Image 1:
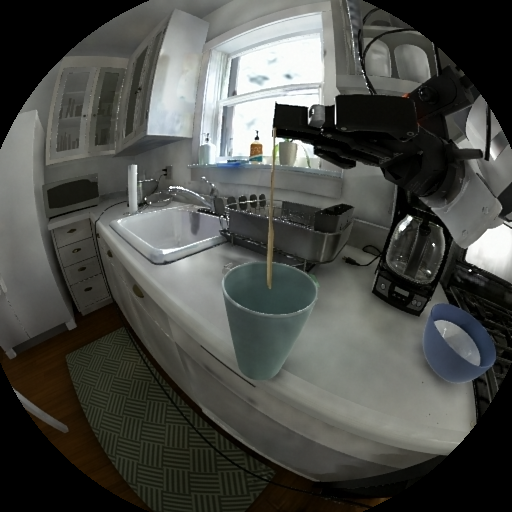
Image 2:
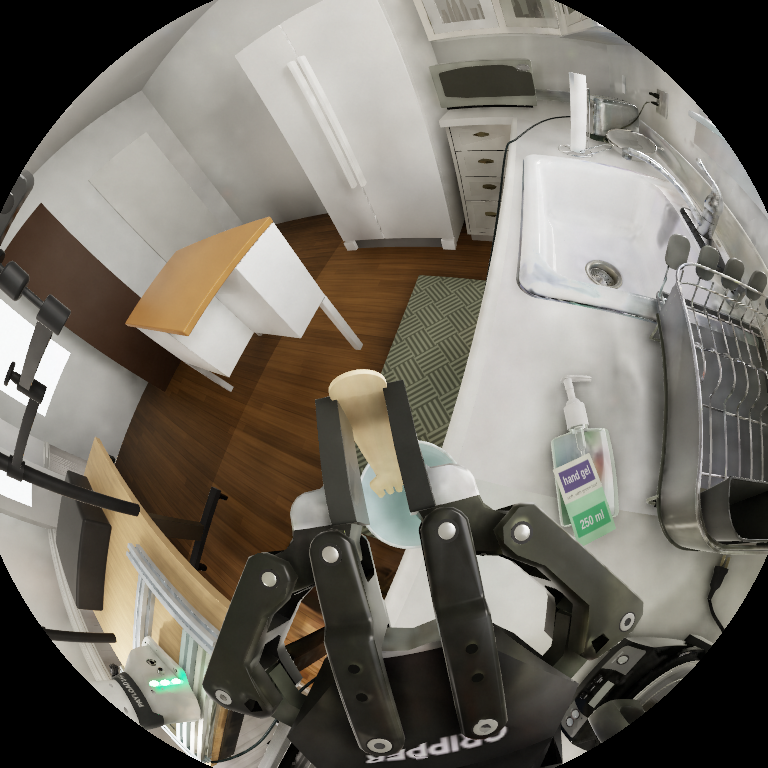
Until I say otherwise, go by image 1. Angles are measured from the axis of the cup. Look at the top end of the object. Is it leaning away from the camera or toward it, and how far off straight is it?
Away from the camera, 13 degrees

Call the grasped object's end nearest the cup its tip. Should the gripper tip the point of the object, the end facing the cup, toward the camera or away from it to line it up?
Away from it

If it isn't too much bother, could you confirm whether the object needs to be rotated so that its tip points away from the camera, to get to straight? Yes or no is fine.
Yes

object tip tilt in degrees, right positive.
3

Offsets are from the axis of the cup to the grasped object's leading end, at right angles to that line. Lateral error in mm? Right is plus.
-1.8 mm

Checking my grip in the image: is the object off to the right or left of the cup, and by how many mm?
Left, 1.8 mm

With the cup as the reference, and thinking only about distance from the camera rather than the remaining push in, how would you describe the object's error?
Closer to the camera than the target

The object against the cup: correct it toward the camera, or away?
away

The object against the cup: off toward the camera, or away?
toward the camera
